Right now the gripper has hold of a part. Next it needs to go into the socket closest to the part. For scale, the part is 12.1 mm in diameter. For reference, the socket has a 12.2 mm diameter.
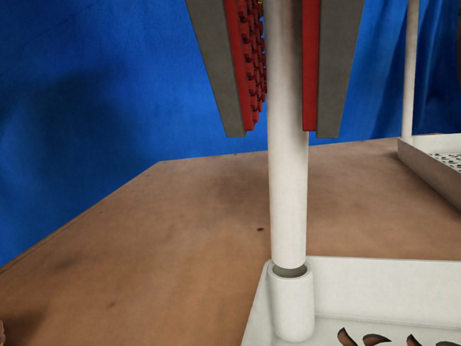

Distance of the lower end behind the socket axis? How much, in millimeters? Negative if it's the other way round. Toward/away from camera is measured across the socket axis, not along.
+1
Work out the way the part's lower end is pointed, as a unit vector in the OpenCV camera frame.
[0.08, 0.91, 0.40]
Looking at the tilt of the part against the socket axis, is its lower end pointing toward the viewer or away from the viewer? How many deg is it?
away, 11°
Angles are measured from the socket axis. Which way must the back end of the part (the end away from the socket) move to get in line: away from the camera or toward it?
Away from the camera
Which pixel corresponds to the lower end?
(288, 257)
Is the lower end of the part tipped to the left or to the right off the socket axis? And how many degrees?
left, 3°
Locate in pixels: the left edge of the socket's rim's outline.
(272, 268)
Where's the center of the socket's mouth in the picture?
(289, 267)
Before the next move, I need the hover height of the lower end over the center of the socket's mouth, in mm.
4 mm
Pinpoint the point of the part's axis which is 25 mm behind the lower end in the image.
(288, 197)
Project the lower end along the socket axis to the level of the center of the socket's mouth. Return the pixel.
(288, 267)
